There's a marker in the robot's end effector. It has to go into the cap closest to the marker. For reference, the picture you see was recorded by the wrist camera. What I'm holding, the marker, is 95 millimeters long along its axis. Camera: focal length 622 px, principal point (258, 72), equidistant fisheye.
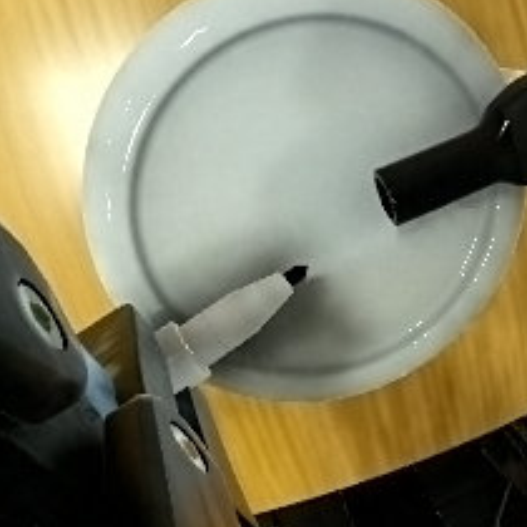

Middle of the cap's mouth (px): (384, 198)
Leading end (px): (308, 265)
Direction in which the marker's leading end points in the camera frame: [0.81, -0.54, 0.23]
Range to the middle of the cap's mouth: 10.0 cm
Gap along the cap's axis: 15.2 mm
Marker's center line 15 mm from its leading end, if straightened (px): (213, 300)
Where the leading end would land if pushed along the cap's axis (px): (402, 227)
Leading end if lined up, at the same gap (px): (295, 234)

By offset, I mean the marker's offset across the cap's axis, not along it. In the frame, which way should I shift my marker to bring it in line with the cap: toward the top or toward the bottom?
top

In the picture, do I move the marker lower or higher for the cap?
Move it higher in the picture.

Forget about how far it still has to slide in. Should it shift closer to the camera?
No

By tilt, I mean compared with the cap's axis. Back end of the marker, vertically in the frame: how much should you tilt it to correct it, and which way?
16°, up
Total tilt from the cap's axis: 16°
